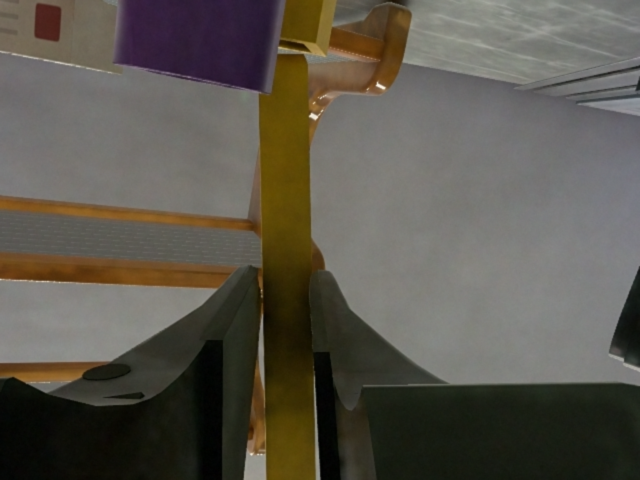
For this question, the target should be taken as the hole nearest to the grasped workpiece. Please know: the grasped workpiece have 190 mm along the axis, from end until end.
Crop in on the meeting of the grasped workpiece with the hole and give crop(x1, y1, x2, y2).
crop(160, 0, 430, 270)
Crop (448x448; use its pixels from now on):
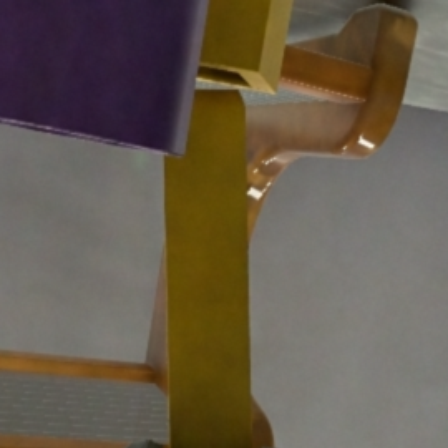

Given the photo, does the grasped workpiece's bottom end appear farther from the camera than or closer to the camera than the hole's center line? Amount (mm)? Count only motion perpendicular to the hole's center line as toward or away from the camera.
Hard to tell from this view: somewhere between 6.0 mm closer and 5.0 mm farther. I'd look again from closer, or from another side.

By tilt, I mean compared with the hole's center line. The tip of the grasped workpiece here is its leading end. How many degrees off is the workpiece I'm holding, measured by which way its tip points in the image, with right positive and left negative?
-10°

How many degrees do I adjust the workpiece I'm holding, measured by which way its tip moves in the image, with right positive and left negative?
10°

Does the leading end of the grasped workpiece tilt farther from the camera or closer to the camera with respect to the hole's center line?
Farther

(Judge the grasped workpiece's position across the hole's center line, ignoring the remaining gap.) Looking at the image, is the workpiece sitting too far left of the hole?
No

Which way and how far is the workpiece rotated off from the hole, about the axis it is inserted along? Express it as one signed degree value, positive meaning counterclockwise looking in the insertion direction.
-11°

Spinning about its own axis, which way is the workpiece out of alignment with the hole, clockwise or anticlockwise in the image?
It's out clockwise.

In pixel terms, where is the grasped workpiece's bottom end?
[202, 100]

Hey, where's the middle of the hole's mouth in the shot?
[195, 71]

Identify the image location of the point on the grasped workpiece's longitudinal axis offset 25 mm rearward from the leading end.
[205, 241]

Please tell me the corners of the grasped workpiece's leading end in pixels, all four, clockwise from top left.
[165, 86], [241, 87], [237, 113], [166, 112]

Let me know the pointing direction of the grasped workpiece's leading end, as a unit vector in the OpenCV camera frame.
[-0.02, -1.00, 0.00]

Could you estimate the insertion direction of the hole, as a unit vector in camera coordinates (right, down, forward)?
[0.18, -0.96, -0.23]

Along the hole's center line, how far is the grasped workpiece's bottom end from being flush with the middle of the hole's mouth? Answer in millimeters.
4.5 mm

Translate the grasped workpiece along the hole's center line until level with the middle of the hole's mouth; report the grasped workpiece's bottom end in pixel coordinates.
[207, 74]
